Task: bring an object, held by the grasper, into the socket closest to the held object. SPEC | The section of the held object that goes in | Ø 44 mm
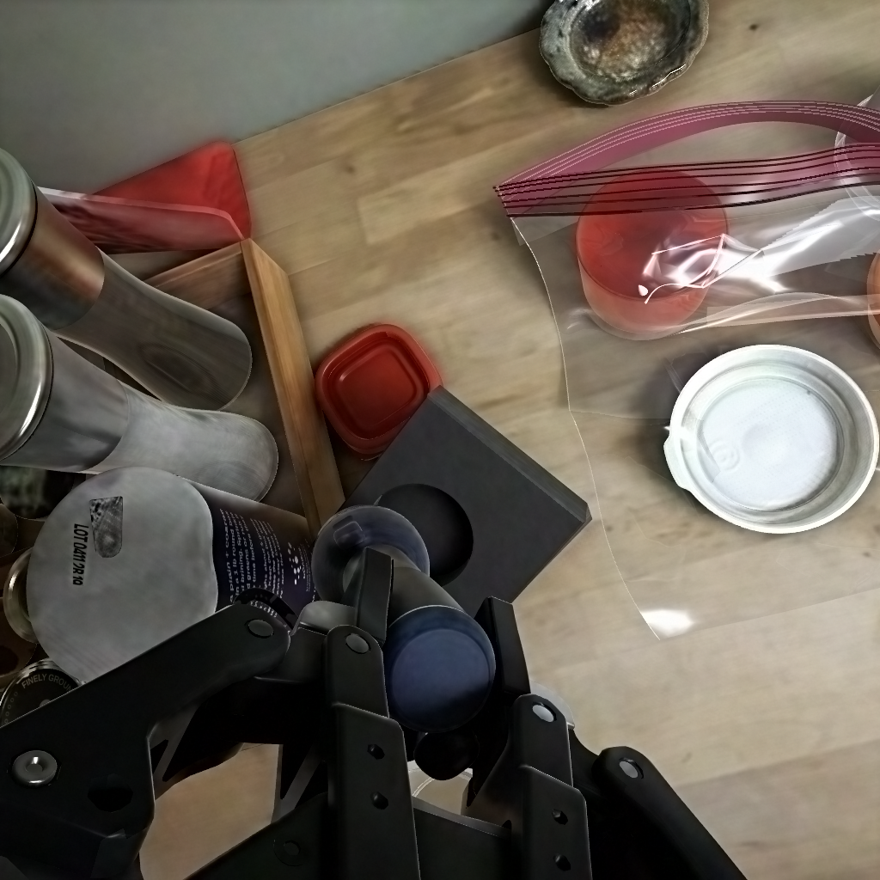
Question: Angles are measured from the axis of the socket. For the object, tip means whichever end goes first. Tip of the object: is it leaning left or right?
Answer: Left.
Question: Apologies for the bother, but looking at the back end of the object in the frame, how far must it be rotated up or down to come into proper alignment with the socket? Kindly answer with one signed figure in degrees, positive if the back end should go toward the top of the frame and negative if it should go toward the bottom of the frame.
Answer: -12°
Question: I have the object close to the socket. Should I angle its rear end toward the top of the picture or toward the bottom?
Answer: Bottom
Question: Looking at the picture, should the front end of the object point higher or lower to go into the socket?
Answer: higher
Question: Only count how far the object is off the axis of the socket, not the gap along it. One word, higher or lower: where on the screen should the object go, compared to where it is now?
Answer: lower
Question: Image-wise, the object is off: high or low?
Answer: High
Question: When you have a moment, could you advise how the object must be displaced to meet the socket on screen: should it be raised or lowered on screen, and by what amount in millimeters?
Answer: Lowered, 5.3 mm
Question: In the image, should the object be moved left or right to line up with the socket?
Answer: Right
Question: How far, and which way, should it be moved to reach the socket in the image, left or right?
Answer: 11.9 mm right
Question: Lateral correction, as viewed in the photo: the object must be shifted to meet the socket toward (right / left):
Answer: Right
